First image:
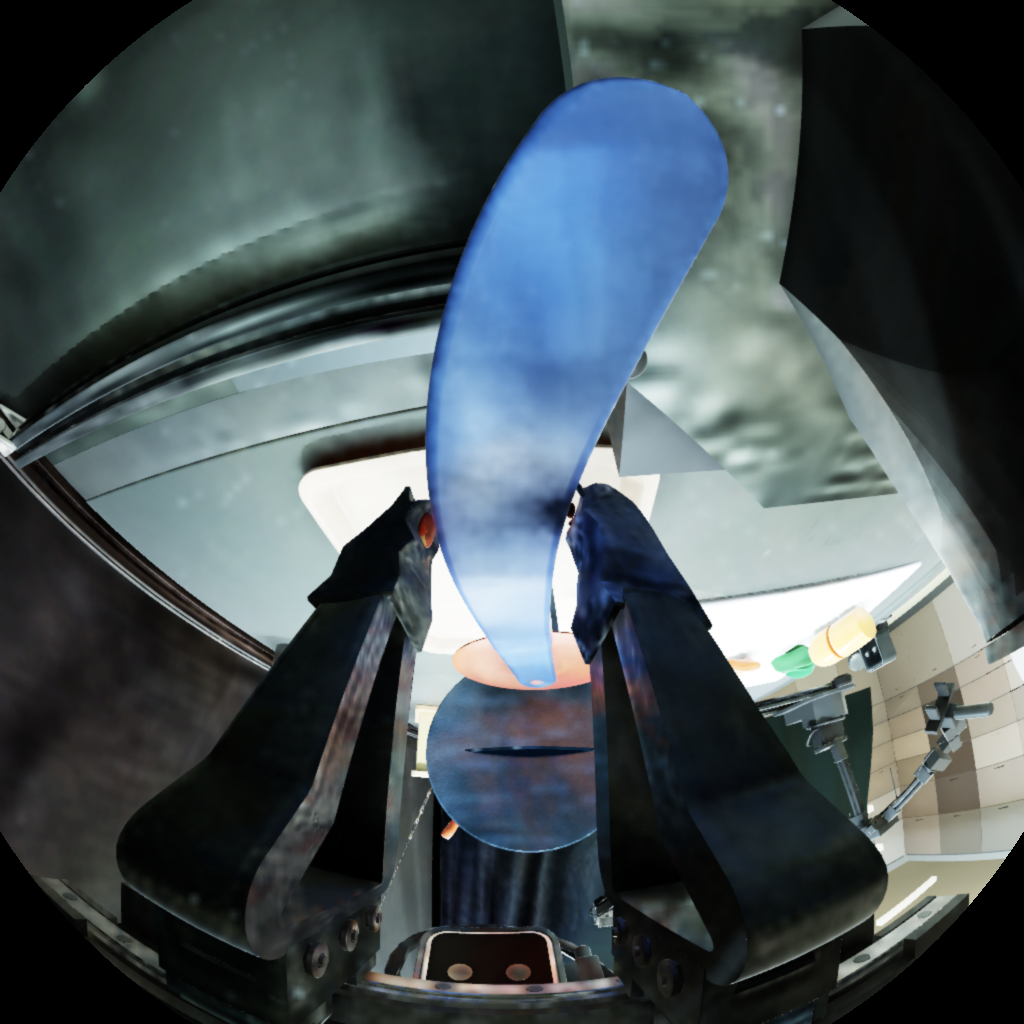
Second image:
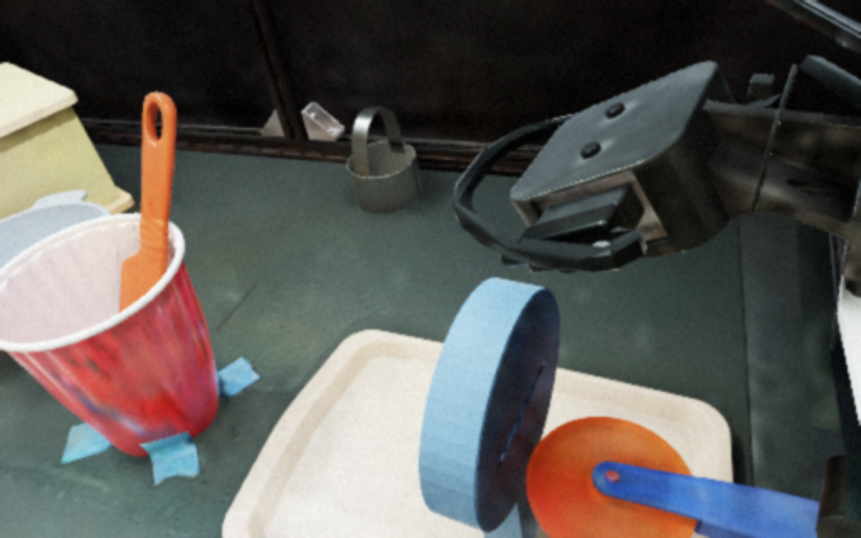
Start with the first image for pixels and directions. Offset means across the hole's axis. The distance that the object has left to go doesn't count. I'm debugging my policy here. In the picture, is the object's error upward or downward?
Upward

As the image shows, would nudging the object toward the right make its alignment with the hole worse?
Yes

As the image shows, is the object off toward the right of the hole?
Yes

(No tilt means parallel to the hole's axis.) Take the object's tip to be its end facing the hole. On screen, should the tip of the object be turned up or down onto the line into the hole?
up
